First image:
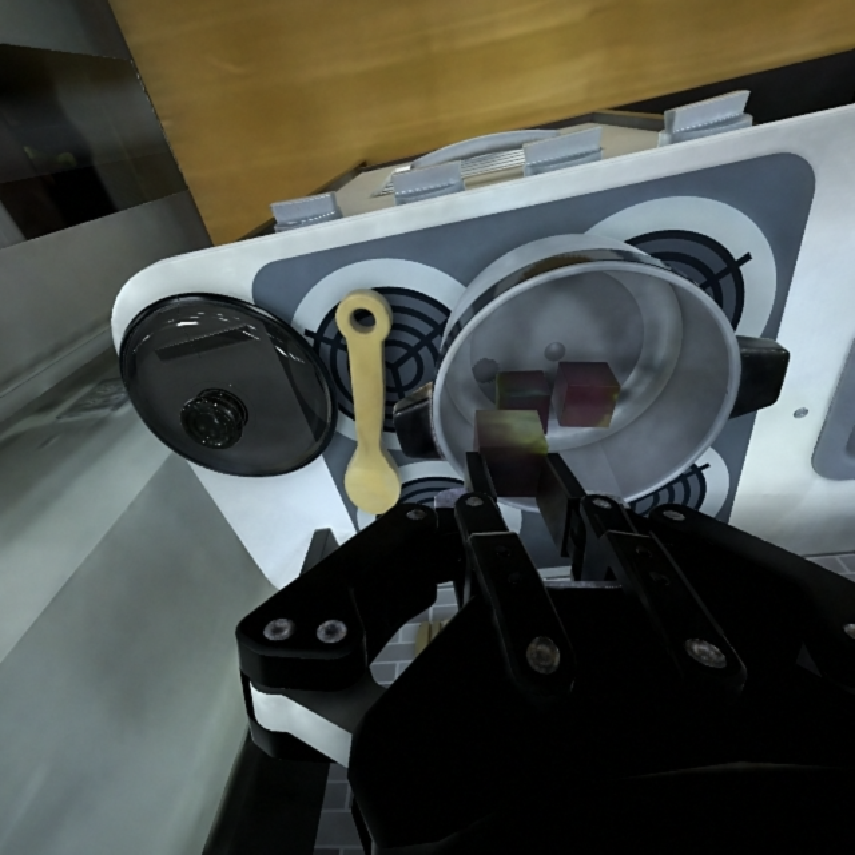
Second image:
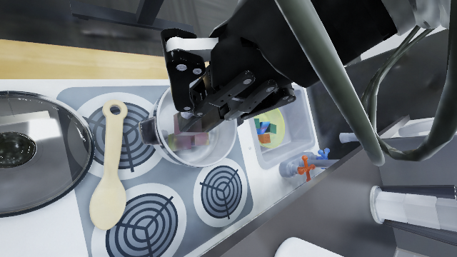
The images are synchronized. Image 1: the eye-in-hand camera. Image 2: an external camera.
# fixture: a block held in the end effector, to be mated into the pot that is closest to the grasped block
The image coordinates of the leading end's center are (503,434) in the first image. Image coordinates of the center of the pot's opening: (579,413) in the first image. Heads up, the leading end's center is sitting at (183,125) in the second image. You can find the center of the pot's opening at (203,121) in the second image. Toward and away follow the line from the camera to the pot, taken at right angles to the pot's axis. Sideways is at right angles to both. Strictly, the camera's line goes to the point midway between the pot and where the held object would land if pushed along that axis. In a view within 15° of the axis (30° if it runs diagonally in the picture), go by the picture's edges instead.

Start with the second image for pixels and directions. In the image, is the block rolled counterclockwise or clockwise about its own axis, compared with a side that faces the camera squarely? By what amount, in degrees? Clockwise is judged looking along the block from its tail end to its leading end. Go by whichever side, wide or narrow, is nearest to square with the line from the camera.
Clockwise, 23 degrees

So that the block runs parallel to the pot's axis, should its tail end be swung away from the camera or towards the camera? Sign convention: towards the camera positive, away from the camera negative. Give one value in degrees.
2

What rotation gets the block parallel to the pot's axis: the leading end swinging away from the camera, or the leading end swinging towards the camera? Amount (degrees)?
Away, 2 degrees

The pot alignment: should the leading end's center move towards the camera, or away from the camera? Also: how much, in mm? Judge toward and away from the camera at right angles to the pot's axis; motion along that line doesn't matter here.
Away, 32 mm

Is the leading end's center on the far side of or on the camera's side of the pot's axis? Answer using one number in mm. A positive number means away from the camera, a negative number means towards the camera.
-32
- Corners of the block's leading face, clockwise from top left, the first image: (475,409), (537,409), (530,458), (472,457)
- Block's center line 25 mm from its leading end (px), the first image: (510,472)
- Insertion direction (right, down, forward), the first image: [0.05, -0.59, 0.81]
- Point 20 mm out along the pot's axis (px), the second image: (210,118)
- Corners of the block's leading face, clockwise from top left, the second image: (173,114), (192,116), (193,135), (174,135)
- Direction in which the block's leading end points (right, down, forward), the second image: [-0.62, 0.17, 0.77]
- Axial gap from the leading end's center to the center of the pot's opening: 6 mm
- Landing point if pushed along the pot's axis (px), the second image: (181,126)
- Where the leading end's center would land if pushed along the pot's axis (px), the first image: (502,426)

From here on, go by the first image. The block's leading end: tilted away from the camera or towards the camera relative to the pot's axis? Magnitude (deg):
Away, 1 degree
